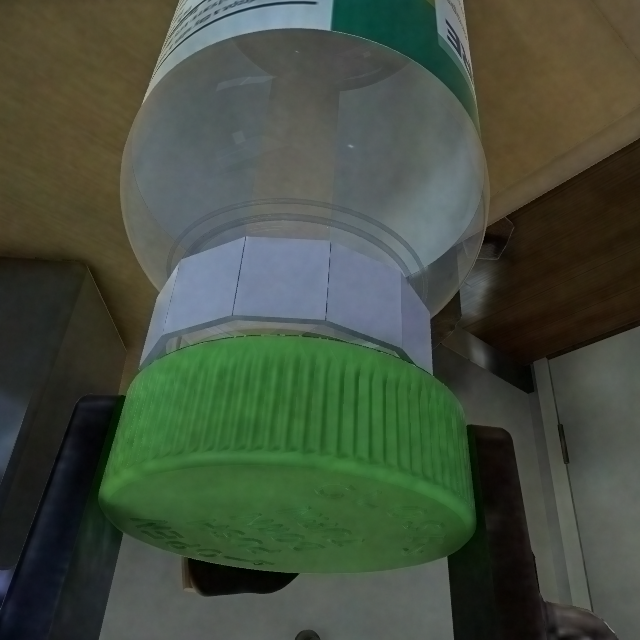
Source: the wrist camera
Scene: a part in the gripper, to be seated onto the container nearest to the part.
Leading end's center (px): (295, 426)
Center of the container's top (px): (286, 394)
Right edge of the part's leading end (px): (458, 440)
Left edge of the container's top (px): (140, 381)
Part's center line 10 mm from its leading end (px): (291, 480)
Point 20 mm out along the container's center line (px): (275, 504)
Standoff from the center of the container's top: 6 mm
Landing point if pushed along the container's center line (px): (298, 397)
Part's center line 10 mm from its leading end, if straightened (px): (290, 481)
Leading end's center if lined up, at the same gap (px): (283, 423)
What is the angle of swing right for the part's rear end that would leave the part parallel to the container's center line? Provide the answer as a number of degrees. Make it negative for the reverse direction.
0
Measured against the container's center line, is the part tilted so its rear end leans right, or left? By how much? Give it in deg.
0°
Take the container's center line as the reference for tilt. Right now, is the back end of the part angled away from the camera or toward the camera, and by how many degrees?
Toward the camera, 2 degrees
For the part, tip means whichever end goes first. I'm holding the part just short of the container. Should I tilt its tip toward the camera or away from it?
Toward the camera.
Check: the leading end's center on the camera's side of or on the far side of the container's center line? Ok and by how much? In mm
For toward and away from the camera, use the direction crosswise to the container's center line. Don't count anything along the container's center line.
1 mm to the far side
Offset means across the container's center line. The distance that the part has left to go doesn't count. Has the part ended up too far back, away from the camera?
Yes
